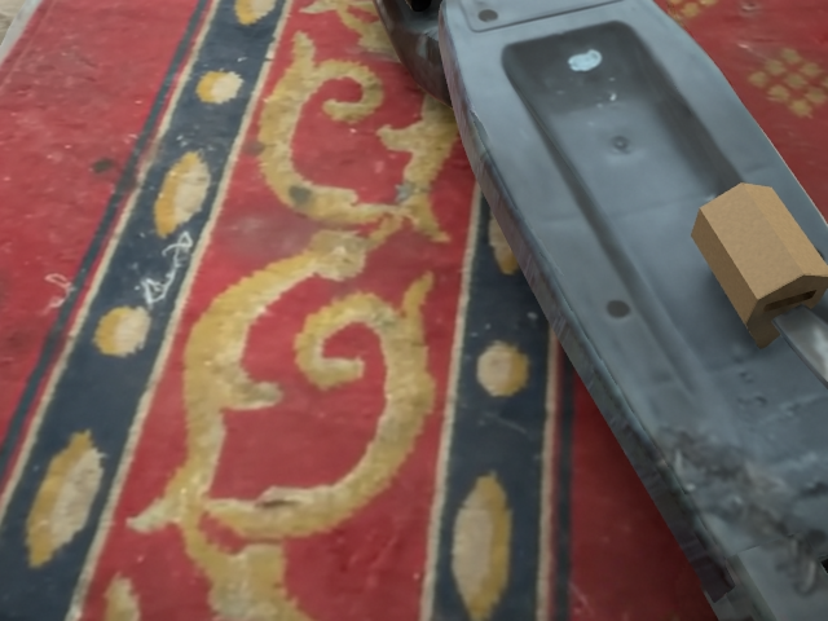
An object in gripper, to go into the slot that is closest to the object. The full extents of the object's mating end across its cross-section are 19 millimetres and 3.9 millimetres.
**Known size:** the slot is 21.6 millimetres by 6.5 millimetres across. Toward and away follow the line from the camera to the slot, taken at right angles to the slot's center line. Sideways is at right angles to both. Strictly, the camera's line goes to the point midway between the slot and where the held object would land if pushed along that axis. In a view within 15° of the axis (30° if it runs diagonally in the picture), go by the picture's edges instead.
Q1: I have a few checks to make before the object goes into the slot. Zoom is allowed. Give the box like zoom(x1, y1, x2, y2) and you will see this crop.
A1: zoom(678, 240, 828, 390)
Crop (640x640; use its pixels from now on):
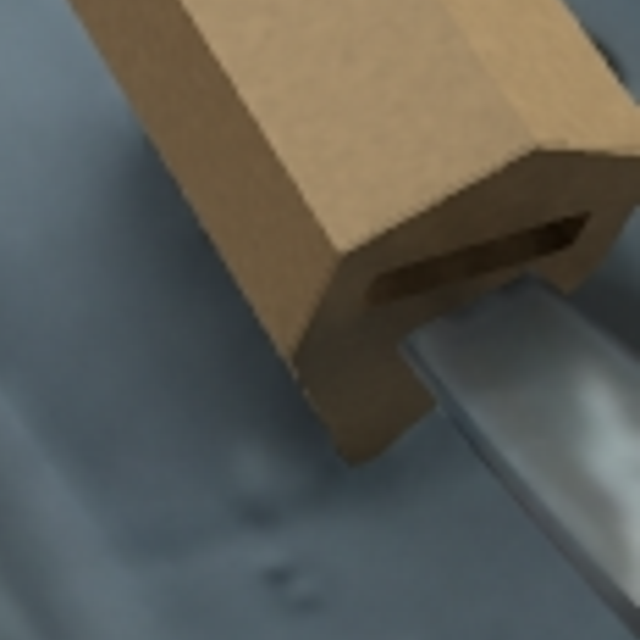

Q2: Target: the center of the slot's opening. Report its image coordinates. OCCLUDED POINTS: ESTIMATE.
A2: (474, 261)

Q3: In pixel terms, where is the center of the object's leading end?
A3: (464, 307)

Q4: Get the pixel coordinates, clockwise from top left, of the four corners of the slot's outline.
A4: (374, 274), (595, 208), (572, 247), (354, 313)

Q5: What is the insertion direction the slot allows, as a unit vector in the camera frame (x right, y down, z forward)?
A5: [-0.27, -0.80, 0.54]

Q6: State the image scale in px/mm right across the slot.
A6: 11.9

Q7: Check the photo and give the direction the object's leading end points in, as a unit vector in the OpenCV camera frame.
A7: [-0.44, -0.71, 0.54]

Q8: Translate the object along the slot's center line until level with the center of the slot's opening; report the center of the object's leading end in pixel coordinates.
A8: (443, 273)

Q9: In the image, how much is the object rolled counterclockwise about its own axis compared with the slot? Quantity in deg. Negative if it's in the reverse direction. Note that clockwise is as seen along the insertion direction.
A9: -0.9

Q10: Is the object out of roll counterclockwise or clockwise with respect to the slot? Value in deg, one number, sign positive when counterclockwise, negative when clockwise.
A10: -0.9

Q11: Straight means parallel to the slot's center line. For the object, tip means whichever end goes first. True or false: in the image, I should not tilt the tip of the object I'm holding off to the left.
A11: True

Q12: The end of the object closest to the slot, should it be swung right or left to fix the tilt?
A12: It should be swung right.
